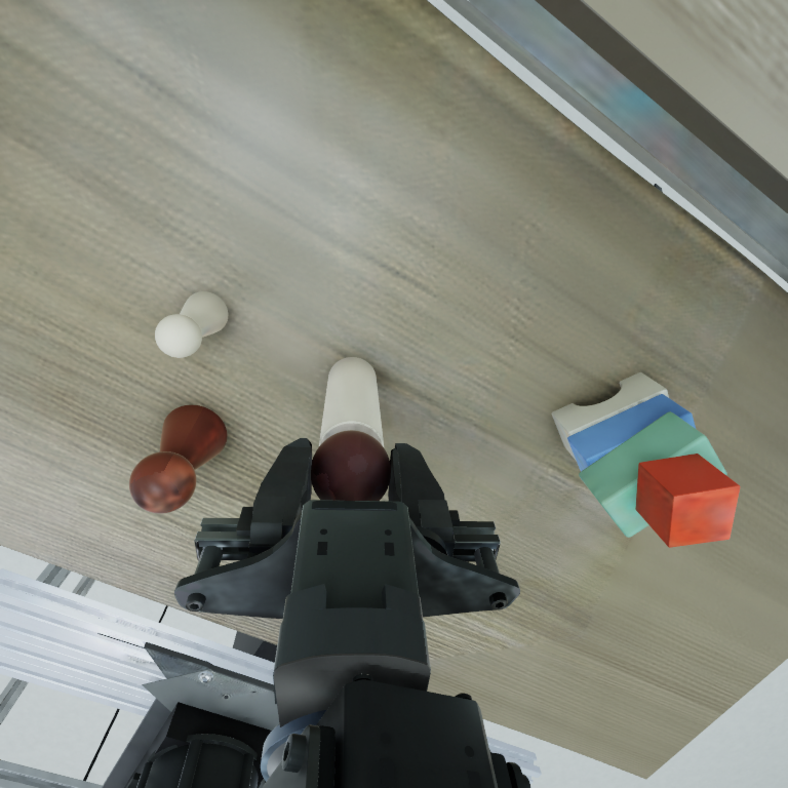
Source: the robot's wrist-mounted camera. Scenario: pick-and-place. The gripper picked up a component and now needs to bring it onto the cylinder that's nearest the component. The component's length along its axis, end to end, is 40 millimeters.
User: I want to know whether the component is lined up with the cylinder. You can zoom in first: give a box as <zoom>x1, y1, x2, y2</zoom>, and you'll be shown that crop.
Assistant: <zoom>290, 360, 440, 510</zoom>
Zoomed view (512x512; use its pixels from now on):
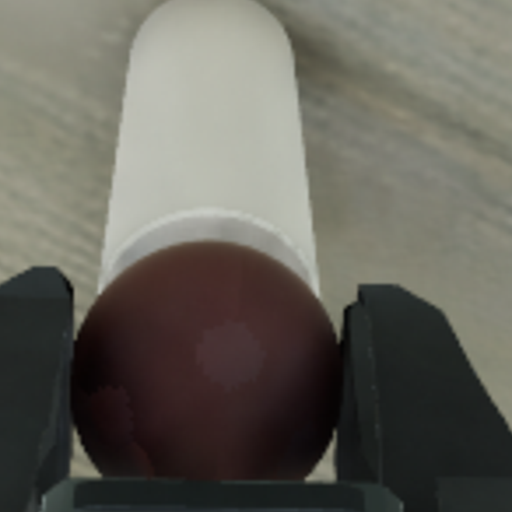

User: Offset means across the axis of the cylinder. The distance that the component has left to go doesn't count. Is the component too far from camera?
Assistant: No

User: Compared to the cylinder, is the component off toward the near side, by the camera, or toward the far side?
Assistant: Toward the near side, 3.3 mm.

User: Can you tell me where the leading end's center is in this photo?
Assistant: (208, 341)

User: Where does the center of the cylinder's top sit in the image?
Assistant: (208, 315)

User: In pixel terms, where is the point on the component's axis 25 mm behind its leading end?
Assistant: (206, 453)

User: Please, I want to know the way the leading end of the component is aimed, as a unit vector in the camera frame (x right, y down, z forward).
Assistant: [-0.07, -0.37, 0.93]

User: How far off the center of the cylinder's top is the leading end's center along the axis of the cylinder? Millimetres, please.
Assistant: 12.5 mm

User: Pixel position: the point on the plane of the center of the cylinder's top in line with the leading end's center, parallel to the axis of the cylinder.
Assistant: (208, 292)

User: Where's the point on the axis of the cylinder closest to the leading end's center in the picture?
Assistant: (208, 364)

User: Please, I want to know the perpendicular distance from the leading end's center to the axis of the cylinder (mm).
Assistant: 3.3 mm
